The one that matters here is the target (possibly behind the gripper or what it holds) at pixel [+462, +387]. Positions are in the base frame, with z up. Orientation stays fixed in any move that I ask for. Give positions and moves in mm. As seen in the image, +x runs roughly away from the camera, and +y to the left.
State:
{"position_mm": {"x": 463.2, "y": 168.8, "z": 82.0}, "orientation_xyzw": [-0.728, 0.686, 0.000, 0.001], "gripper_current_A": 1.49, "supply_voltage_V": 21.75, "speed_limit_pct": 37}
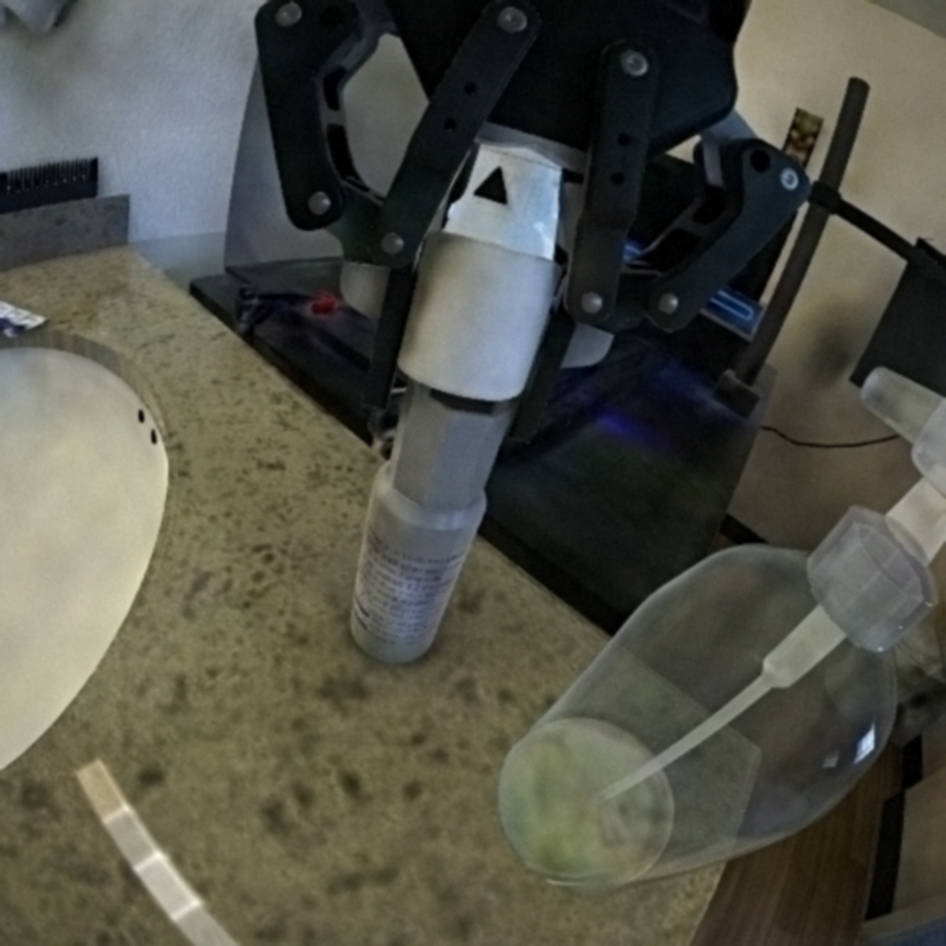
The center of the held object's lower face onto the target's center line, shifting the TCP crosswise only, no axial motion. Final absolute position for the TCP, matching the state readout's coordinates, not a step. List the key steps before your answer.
Now at {"x": 463.2, "y": 168.8, "z": 82.0}
Move by {"x": -0.4, "y": -2.1, "z": 0.0}
x: 463.2 - 0.4 = 462.8
y: 168.8 - 2.1 = 166.7
z: 82.0 + 0.0 = 82.0
Final answer: {"x": 462.8, "y": 166.7, "z": 82.0}
